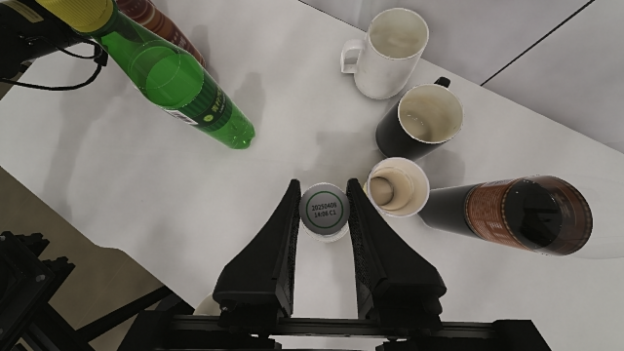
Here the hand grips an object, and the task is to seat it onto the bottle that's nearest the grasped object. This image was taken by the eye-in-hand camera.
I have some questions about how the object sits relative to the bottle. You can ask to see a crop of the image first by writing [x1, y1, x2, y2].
[250, 160, 360, 270]
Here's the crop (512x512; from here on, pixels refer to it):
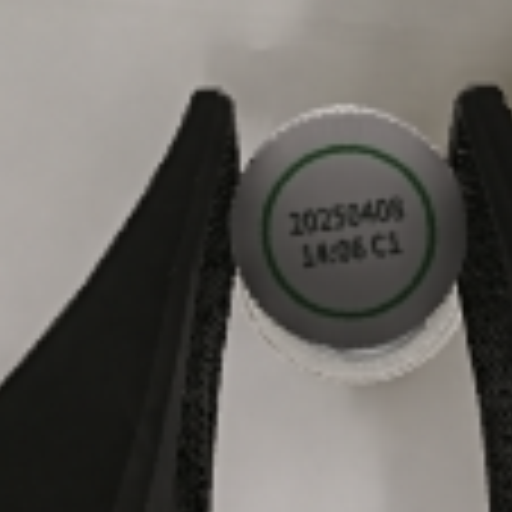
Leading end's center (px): (345, 213)

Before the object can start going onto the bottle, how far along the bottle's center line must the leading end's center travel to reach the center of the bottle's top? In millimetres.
Hard to tell when looking along the axis: roughly 12 to 28 mm. A look from the side would settle it.

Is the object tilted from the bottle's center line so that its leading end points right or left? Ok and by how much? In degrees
2° left

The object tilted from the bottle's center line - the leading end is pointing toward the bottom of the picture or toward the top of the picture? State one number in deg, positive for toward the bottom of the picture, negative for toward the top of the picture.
-9

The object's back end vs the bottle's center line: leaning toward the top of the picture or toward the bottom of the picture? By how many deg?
9° down
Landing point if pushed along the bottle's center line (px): (345, 212)
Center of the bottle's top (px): (354, 275)

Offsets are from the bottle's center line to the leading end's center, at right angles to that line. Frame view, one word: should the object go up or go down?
down

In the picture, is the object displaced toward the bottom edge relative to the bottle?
No
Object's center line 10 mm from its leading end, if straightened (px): (345, 214)
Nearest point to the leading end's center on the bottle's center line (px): (356, 286)
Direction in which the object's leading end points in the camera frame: [0.03, 0.00, 1.00]
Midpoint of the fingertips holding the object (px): (344, 128)
